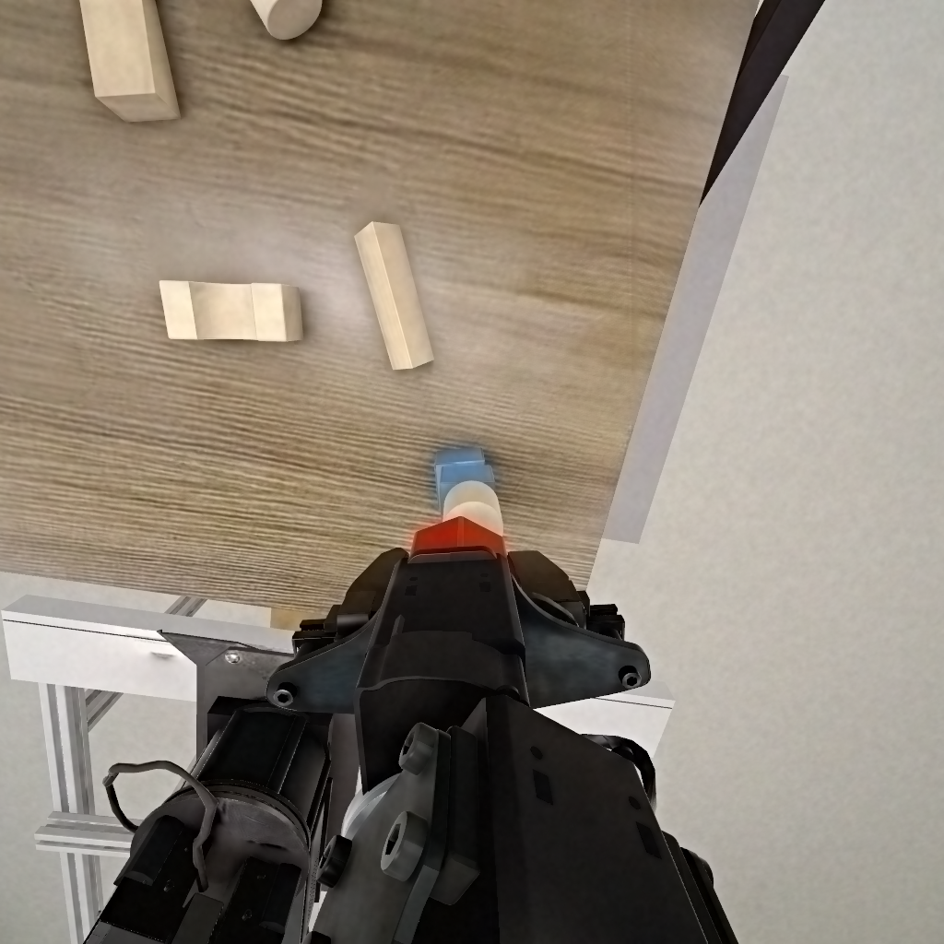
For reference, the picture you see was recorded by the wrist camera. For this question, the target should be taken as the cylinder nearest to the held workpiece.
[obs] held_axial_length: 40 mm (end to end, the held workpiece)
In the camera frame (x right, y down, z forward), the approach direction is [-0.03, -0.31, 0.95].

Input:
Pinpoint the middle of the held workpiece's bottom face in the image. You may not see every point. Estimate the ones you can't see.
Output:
(461, 556)
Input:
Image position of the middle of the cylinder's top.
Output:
(473, 530)
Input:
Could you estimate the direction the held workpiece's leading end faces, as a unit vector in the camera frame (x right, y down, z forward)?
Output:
[-0.02, -0.32, 0.95]
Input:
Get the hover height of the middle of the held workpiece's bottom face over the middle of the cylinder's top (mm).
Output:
17
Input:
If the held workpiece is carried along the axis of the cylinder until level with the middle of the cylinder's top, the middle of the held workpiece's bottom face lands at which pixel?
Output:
(461, 539)
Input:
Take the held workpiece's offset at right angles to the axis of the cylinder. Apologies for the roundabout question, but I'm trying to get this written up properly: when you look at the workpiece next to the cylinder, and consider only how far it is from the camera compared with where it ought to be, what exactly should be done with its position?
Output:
Move it closer to the camera
